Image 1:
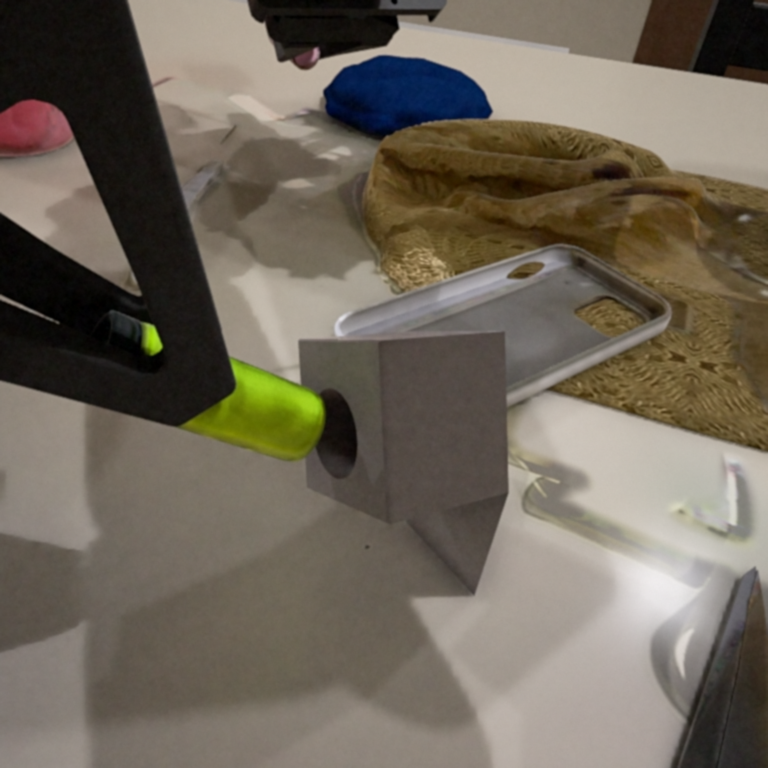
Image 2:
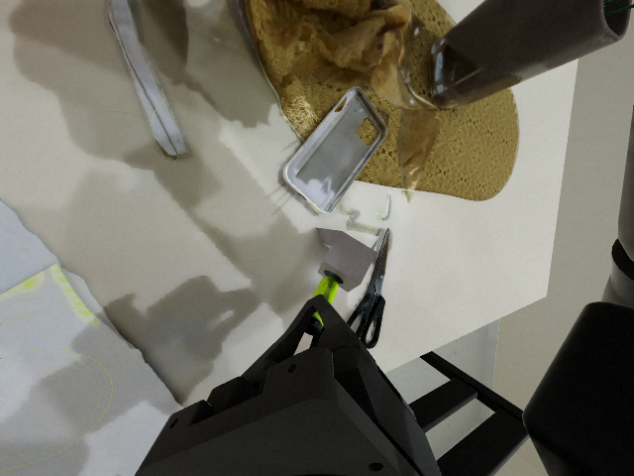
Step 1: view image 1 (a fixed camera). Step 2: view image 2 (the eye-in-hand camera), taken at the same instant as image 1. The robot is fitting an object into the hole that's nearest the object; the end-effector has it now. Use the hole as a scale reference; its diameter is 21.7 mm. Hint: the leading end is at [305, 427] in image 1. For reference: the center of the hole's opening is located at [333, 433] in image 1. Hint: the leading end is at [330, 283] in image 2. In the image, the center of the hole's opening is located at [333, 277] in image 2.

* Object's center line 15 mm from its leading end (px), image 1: [248, 407]
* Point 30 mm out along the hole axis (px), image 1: [209, 453]
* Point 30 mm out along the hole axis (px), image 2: [316, 304]
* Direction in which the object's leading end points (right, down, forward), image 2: [0.38, -0.52, 0.76]
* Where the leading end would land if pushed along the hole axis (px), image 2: [334, 276]
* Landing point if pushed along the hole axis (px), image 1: [333, 423]
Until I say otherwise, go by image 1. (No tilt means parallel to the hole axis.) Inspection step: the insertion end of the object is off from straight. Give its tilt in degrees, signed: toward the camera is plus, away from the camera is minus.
-9°
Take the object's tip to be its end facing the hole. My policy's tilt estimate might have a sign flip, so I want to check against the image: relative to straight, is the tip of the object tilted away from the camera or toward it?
The tip is tilted away from the camera.
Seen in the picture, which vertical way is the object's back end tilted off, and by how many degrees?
Up, 24°
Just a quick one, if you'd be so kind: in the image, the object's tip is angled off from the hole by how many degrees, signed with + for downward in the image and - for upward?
+24°
